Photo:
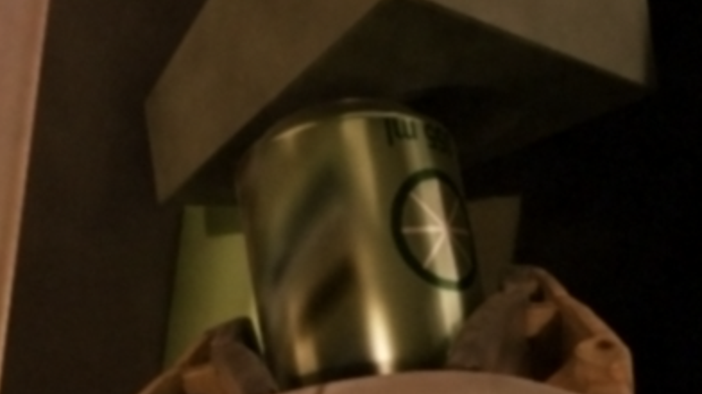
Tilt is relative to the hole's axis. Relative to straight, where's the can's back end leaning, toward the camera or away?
It's leaning toward the camera.
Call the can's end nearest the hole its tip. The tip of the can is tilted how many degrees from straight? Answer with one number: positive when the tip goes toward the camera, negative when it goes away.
-5°
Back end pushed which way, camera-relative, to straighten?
Away from the camera.
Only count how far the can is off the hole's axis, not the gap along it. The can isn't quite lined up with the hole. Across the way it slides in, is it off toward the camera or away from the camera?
toward
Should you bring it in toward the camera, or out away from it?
Out away from it
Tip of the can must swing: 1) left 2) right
2
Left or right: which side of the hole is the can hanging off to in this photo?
left
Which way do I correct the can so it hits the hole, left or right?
right
